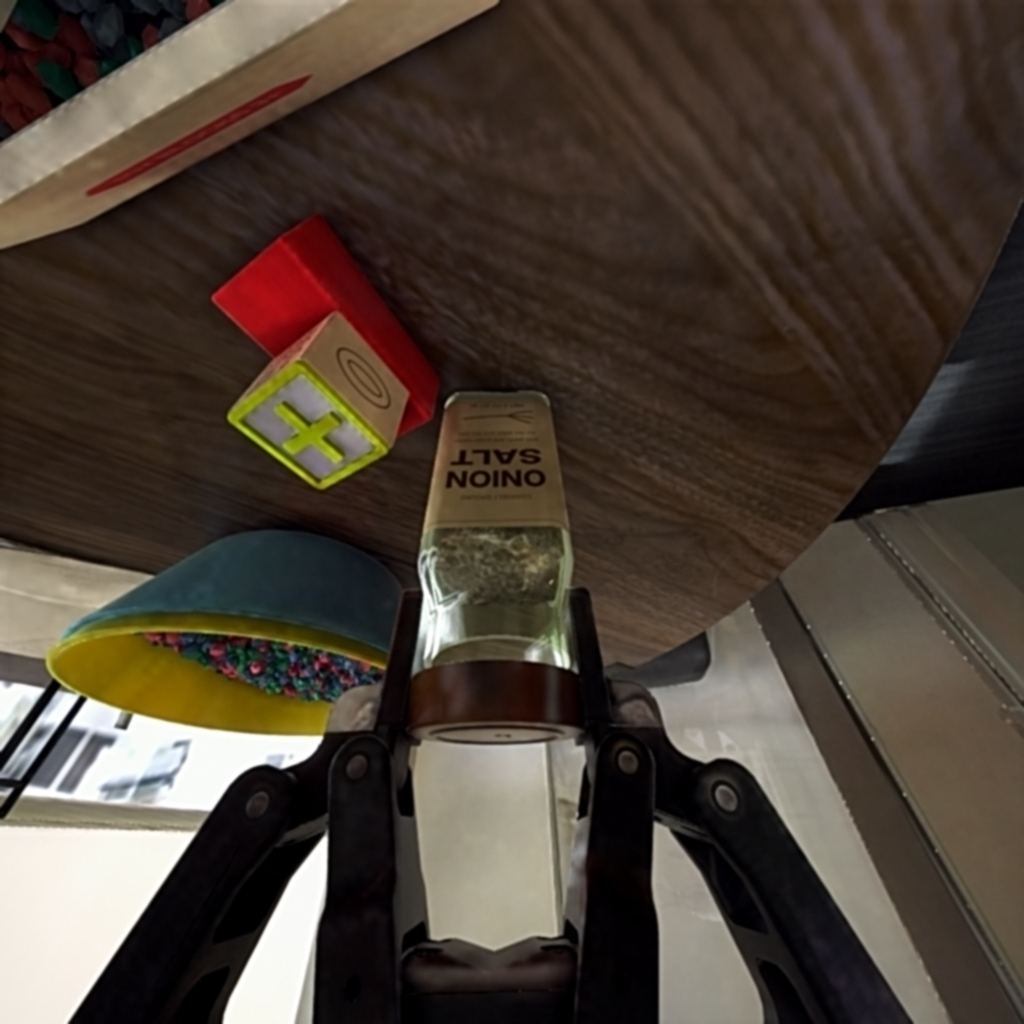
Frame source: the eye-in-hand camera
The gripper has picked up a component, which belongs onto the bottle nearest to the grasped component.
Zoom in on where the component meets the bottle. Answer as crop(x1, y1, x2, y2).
crop(380, 550, 620, 790)
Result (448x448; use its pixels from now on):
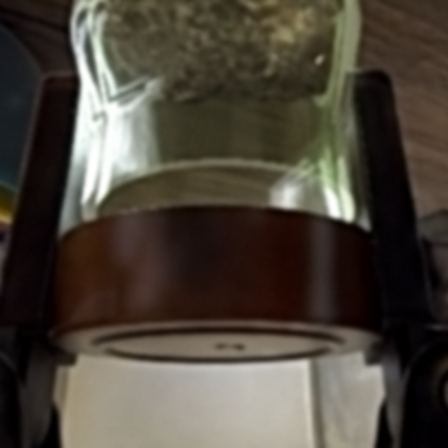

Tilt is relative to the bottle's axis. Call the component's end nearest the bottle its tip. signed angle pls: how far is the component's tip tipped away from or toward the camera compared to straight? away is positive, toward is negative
-5°

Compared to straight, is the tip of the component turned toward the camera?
Yes

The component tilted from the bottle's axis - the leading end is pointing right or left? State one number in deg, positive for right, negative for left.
0

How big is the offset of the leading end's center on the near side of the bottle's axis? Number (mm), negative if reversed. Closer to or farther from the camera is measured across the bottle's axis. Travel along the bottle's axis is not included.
-4.2

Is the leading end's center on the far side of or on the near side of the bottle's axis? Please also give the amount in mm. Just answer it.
4.2 mm to the far side
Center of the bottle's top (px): (219, 217)
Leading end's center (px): (219, 248)
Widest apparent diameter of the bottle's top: 273 px
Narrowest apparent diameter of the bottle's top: 101 px
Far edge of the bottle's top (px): (219, 261)
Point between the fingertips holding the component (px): (219, 87)
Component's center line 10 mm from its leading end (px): (218, 328)
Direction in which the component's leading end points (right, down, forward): [-0.01, -0.80, 0.60]
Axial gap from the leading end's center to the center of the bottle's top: 3.0 mm
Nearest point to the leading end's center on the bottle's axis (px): (219, 238)
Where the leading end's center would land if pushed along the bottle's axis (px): (219, 227)
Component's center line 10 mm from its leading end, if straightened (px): (219, 326)
